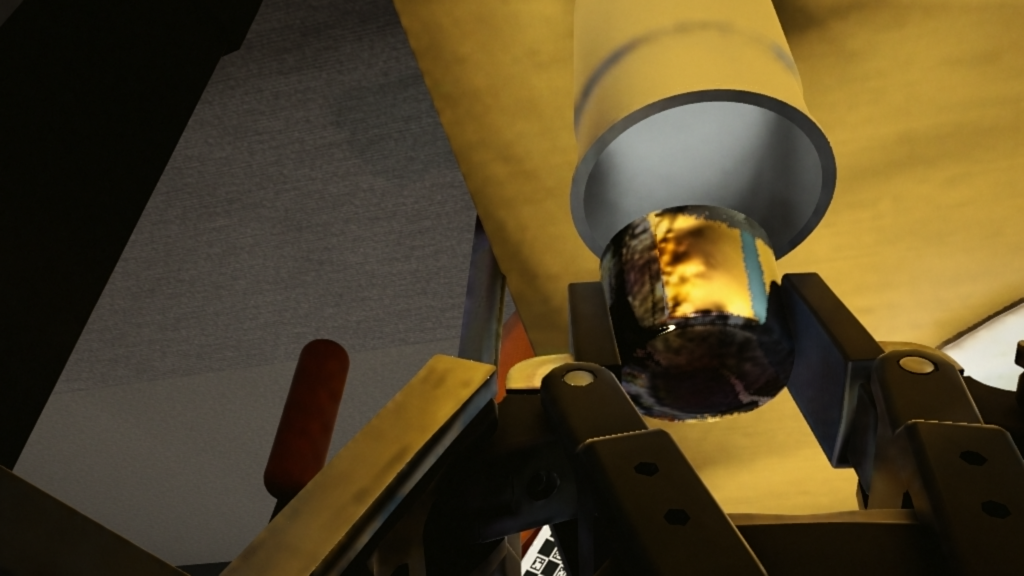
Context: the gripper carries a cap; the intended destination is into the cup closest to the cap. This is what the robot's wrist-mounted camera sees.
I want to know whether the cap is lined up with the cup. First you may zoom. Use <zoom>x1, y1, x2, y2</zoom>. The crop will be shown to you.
<zoom>450, 0, 890, 440</zoom>
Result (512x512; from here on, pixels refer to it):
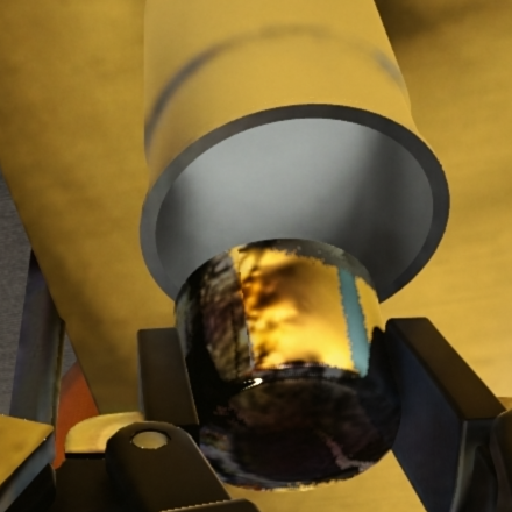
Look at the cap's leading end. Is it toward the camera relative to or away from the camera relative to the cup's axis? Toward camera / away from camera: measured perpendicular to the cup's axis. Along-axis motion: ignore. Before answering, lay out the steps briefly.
Leading end at (272,306), cup at (290,228)
Gap along the axis ≈ 12.4 mm
Pushed straight in, it lands at (266,260)
Its miss has a component of 28.2 px away from the camera
Scale that way ≈ 3.73 px/mm
Offset = 28.2 / 3.73 = 7.6 mm
Answer: away
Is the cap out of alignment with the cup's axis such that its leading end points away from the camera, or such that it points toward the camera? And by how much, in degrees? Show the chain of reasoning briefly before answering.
Leading end at (272,306)
30 mm back along its center line: (290,437)
If it were straight, that would be at (291,435)
The difference has a component of 2.6 px away from the camera
At about 3.45 px/mm, that's 2.6 / 3.45 = 0.8 mm
Its tail end leans asin(0.8 / 30) = 2° that way, so its leading end points toward the camera
Answer: 2 deg toward
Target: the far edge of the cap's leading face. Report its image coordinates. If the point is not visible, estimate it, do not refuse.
(283,366)
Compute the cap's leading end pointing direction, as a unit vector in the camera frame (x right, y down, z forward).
[0.04, -0.76, 0.65]
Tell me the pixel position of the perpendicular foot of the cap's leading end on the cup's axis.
(298,273)
